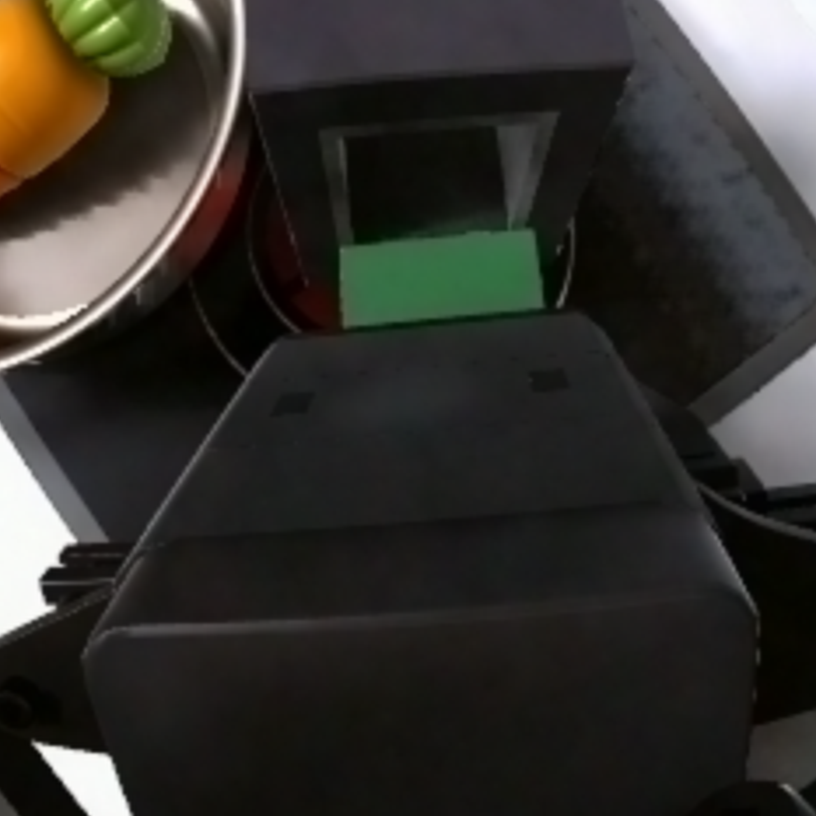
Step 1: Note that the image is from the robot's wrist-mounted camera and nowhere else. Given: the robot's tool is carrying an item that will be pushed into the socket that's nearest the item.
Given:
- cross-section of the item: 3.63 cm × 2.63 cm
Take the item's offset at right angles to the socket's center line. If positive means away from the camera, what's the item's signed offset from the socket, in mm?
+4.5 mm

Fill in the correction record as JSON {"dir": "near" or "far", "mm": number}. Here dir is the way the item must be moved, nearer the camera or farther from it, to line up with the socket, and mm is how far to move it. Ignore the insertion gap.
{"dir": "near", "mm": 4.5}

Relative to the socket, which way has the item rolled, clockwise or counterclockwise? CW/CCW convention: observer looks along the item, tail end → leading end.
counterclockwise

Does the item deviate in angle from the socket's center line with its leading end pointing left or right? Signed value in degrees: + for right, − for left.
+1

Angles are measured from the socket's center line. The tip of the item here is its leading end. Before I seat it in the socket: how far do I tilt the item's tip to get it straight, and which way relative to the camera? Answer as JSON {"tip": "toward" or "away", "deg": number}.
{"tip": "toward", "deg": 9}

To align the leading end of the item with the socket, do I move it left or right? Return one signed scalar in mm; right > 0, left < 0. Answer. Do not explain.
+0.4

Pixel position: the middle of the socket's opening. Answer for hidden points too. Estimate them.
[435, 189]

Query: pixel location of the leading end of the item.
[445, 298]

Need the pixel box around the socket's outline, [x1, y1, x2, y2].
[337, 123, 539, 243]

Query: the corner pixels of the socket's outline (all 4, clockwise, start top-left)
[337, 138], [539, 123], [511, 229], [352, 243]

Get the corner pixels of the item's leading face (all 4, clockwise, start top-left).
[339, 246], [534, 227], [529, 340], [374, 354]

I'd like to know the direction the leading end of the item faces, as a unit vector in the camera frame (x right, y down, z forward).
[-0.06, -0.92, 0.38]

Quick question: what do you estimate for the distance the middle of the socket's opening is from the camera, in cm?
14.4 cm

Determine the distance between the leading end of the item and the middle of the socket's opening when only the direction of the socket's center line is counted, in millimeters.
16.2 mm

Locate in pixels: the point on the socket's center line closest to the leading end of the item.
[446, 288]

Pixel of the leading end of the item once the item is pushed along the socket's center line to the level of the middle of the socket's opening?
[433, 201]

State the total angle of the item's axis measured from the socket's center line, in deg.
9 degrees
